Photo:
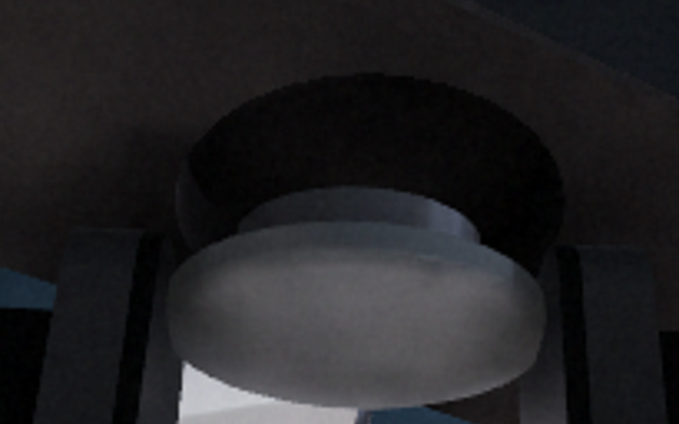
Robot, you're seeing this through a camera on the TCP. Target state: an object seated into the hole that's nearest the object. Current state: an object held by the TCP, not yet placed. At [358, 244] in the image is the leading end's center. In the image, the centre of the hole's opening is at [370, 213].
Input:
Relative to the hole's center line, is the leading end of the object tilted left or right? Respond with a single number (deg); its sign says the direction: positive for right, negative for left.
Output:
1
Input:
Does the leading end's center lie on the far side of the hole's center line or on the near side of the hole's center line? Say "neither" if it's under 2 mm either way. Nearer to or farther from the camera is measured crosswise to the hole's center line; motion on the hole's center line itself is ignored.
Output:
neither
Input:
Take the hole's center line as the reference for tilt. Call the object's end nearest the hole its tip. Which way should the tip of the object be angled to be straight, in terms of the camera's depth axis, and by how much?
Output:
Away from the camera, 13°
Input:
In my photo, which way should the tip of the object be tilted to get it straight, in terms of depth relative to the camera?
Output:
Away from the camera
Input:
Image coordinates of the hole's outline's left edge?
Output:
[175, 211]
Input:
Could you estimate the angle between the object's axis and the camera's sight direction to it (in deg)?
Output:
64
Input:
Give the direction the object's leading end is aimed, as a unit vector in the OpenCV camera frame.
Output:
[0.03, -0.86, 0.50]
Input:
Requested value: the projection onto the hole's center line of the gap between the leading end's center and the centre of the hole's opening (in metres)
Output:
0.0029
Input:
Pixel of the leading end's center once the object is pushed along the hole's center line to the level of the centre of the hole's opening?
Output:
[358, 216]
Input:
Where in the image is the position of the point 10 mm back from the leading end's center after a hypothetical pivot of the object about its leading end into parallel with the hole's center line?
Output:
[357, 350]
